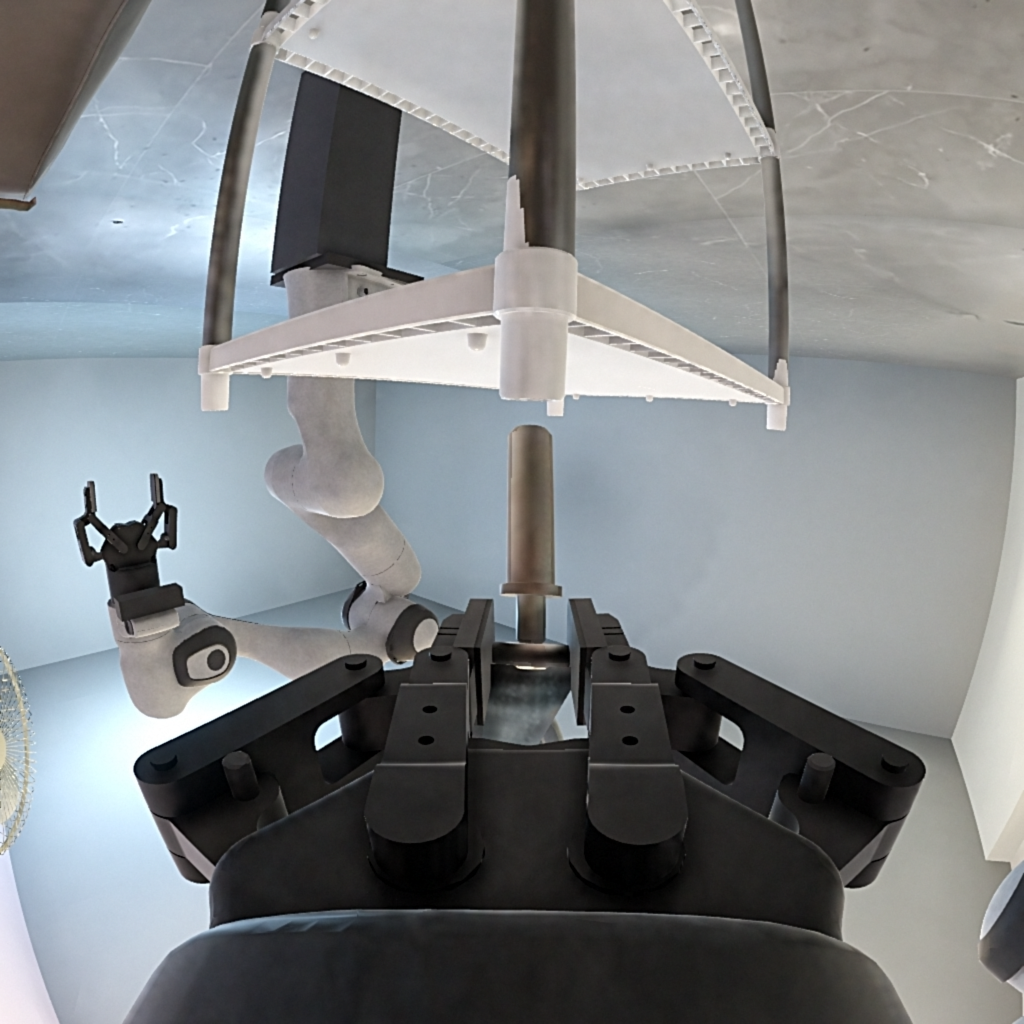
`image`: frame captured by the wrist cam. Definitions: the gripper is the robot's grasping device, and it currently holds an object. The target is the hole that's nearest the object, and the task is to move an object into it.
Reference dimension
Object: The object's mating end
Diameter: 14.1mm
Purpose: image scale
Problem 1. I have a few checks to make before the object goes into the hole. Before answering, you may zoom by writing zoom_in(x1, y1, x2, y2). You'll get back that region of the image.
zoom_in(390, 360, 660, 630)
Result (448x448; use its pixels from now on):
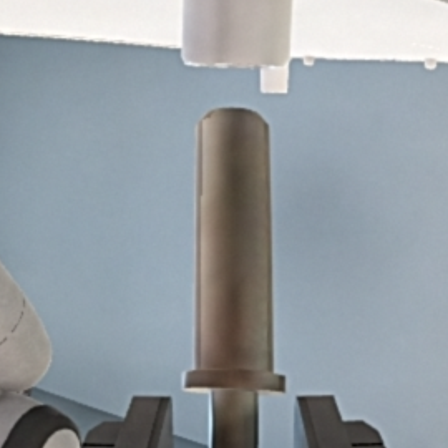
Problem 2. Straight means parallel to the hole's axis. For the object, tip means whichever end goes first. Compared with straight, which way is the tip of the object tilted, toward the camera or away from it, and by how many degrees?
Away from the camera, 19°
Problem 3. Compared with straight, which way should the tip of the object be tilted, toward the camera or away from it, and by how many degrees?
Toward the camera, 19°
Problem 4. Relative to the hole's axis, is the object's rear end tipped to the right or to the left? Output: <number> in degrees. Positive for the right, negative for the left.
1
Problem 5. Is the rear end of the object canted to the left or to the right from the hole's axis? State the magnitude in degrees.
Right, 1°
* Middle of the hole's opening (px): [235, 65]
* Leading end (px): [232, 115]
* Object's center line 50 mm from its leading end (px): [224, 385]
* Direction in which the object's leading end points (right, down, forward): [0.03, -0.99, 0.15]
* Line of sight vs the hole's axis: 88°
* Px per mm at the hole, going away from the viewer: 0.2
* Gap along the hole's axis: 9.2 mm
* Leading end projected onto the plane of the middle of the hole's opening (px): [234, 65]
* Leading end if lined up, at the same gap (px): [233, 115]
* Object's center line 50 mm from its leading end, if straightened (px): [222, 371]
